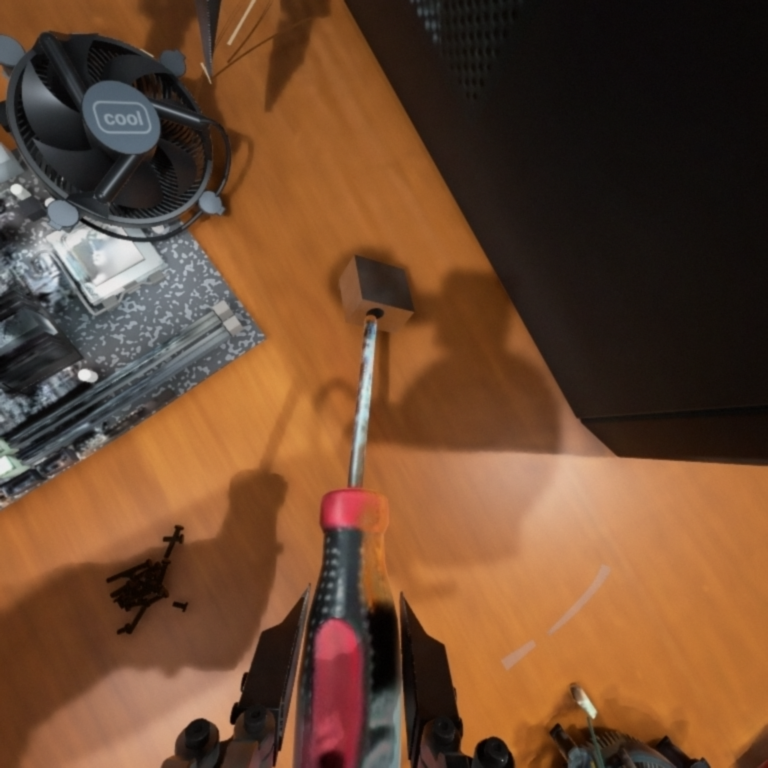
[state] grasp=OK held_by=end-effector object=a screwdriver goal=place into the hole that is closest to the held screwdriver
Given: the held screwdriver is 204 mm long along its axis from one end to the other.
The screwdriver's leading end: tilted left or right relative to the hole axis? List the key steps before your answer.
Leading end at (370, 317)
50 mm back along its center line: (367, 402)
If it were straight, that would be at (385, 398)
The difference has a component of 18.5 px left
At about 2.05 px/mm, that's 18.5 / 2.05 = 9.0 mm
Its tail end leans asin(9.0 / 50) = 10° that way, so its leading end points right
=> right
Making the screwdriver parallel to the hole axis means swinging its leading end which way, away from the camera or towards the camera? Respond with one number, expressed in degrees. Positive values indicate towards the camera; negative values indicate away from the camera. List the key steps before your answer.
If it were straight, the screwdriver would be seen about 52° from end-on
It's seen about 55° from end-on
Its tail end leans 55 - 52 = 3° away from the camera, so its leading end points towards the camera
=> -3
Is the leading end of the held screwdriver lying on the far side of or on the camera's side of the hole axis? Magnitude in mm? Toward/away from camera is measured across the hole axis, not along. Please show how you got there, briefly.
Leading end at (370, 317), hole at (375, 313)
Gap along the axis ≈ 9.8 mm
Pushed straight in, it lands at (368, 303)
Its miss has a component of 11.0 px towards the camera
Scale that way ≈ 1.15 px/mm
Offset = 11.0 / 1.15 = 9.6 mm
=> camera's side, 9.6 mm
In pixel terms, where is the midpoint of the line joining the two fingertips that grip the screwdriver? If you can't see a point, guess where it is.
(355, 592)
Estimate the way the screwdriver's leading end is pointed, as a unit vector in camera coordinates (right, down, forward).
[0.02, -0.89, 0.45]
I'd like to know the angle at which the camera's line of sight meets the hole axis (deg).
51°
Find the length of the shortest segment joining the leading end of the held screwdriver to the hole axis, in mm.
10.0 mm
